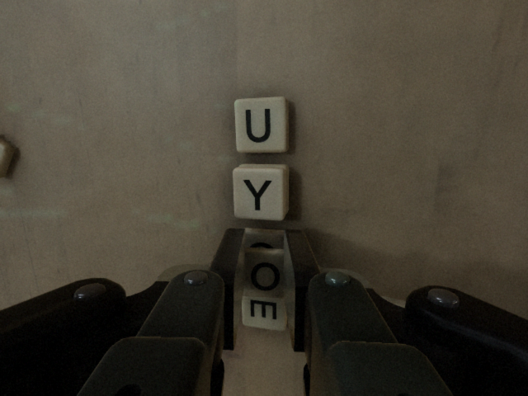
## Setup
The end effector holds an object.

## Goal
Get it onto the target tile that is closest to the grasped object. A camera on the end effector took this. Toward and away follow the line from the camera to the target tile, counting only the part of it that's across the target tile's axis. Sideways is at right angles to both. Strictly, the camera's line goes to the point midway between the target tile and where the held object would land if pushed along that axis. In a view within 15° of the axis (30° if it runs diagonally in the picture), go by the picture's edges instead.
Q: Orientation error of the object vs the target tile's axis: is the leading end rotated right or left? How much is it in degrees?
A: 9° left

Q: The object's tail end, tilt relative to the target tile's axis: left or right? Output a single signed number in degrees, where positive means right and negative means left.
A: 9

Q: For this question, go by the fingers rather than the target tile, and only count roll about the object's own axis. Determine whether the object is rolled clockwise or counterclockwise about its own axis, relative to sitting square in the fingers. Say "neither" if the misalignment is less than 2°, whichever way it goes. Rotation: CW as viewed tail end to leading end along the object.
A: neither

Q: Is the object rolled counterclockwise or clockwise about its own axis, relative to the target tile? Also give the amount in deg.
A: 3° clockwise

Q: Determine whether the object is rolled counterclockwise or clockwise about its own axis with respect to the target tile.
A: clockwise

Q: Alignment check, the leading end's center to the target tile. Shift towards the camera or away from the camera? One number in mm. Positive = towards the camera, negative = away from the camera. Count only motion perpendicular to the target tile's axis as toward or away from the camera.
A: 3.8
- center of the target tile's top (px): x=262, y=255
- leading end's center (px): x=265, y=270
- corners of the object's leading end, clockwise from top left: x=241, y=246, x=290, y=249, x=288, y=293, x=240, y=290
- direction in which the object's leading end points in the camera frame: [0.05, -0.24, 0.97]
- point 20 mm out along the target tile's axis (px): x=248, y=281
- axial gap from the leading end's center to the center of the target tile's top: 2.9 mm
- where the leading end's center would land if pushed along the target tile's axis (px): x=266, y=267
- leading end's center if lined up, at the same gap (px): x=260, y=258
